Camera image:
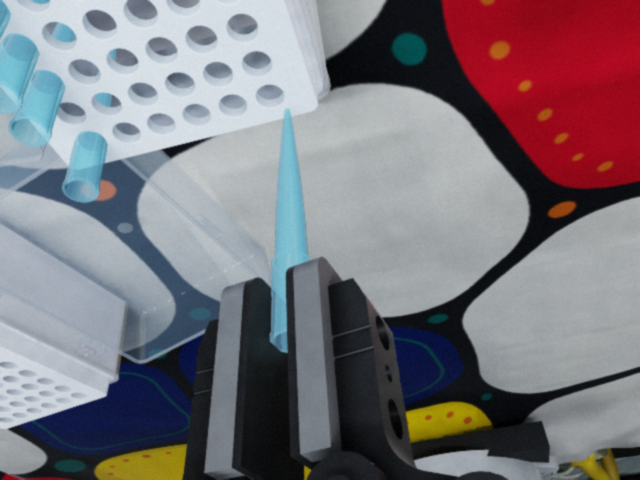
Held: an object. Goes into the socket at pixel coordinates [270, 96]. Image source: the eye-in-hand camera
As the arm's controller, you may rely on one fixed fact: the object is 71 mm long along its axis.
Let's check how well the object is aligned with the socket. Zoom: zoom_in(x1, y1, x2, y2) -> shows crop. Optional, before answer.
zoom_in(210, 50, 360, 200)
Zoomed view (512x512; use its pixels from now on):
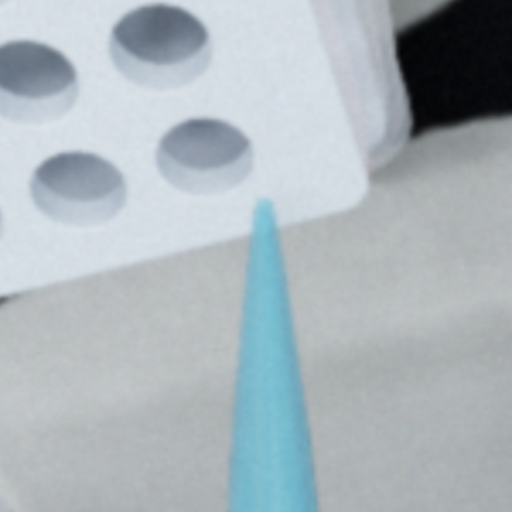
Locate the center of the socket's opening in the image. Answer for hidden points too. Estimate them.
(205, 160)
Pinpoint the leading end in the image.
(263, 205)
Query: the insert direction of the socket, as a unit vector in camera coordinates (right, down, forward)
[-0.07, -0.78, 0.62]
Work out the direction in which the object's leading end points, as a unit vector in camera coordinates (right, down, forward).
[-0.05, -0.77, 0.64]
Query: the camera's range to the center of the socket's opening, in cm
16.1 cm
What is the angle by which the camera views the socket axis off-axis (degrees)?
38 deg
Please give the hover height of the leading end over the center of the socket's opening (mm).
3 mm
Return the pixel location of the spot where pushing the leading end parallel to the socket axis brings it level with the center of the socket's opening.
(262, 179)
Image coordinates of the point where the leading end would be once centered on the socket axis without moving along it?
(205, 186)
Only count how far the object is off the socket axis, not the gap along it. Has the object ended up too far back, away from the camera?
Yes
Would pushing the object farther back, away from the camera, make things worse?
Yes
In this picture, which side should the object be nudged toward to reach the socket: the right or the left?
It should be nudged toward the left.
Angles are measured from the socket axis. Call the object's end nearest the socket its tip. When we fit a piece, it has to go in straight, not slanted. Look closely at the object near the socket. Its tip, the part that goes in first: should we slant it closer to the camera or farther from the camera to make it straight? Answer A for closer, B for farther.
A
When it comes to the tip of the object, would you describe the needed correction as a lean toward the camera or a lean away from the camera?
Toward
